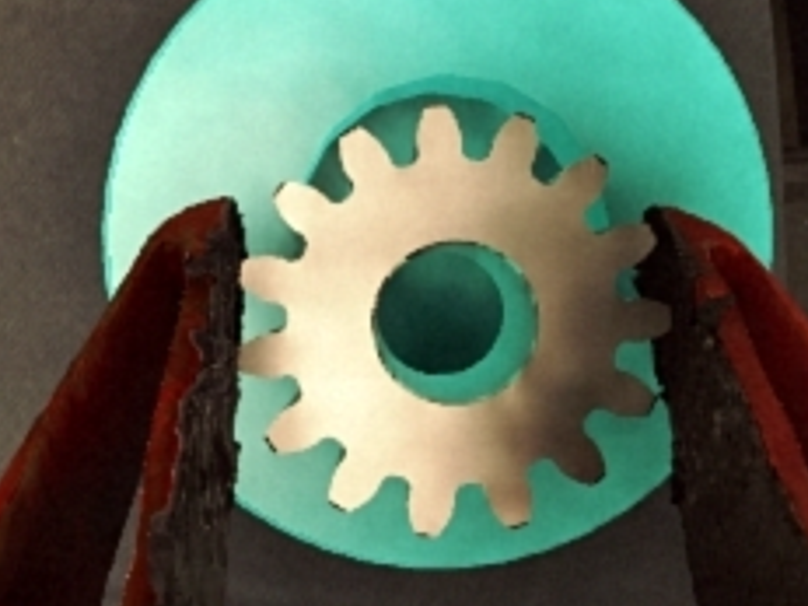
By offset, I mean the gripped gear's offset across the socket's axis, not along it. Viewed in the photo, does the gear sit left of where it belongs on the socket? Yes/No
Yes
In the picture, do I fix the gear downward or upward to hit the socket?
Fix it upward in the picture.
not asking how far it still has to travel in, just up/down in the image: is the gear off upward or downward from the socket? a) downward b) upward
a
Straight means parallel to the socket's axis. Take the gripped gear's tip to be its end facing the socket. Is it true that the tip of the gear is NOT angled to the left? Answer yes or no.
yes
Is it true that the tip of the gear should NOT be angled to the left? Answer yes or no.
no
